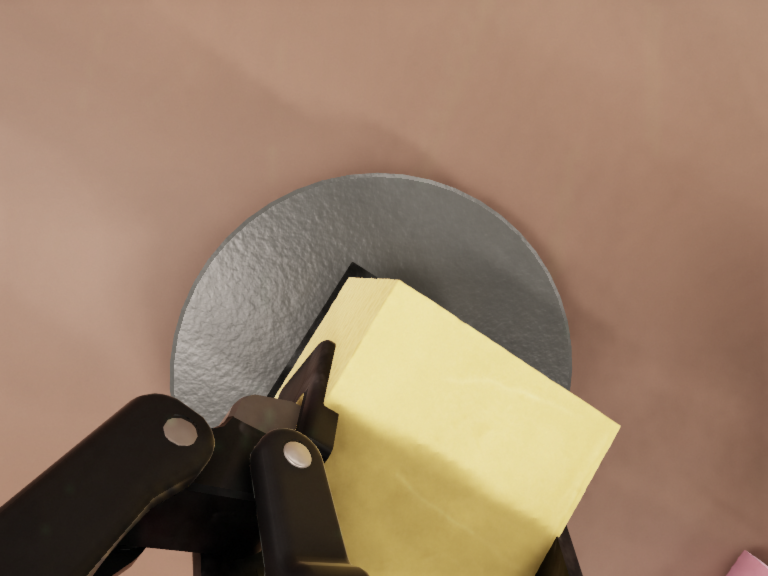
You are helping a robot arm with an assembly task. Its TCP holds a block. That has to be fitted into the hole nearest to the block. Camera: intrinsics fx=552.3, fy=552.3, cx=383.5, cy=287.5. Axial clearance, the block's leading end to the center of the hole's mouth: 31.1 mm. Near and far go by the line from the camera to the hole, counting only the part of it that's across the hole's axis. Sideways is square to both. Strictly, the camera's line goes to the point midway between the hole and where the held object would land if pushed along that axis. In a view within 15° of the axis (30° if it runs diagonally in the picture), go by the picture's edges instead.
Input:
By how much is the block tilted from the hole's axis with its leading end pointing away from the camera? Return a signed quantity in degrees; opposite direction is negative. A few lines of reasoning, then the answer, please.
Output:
Leading end at x=381, y=410
50 mm back along its center line: x=432, y=463
If it were straight, that would be at x=408, y=487
The difference has a component of 12.0 px toward the camera
At about 4.13 px/mm, that's 12.0 / 4.13 = 2.9 mm
Its tail end leans asin(2.9 / 50) = 3° that way, so its leading end points away from the camera
Final answer: 3

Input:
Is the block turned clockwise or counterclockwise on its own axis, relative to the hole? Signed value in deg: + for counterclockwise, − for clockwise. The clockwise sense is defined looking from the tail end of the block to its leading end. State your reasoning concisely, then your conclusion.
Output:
Across its leading end, its midline runs from x=330, y=495 to x=430, y=328
Matched to the hole, that would run from x=331, y=495 to x=429, y=327
So it's rolled about 0°
Final answer: 0

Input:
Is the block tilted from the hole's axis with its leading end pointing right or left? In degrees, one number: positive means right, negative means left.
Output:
-8

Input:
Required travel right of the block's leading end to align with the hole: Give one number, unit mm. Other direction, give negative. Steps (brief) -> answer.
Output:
Leading end at x=381, y=410, hole at x=380, y=379
Gap along the axis ≈ 31.1 mm
Pushed straight in, it lands at x=371, y=380
Its miss has a component of 9.2 px left
Scale that way ≈ 2.72 px/mm
Offset = 9.2 / 2.72 = 3.4 mm
Final answer: 3.4
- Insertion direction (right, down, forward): [-0.13, -0.13, 0.98]
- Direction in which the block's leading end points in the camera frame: [-0.24, -0.02, 0.97]
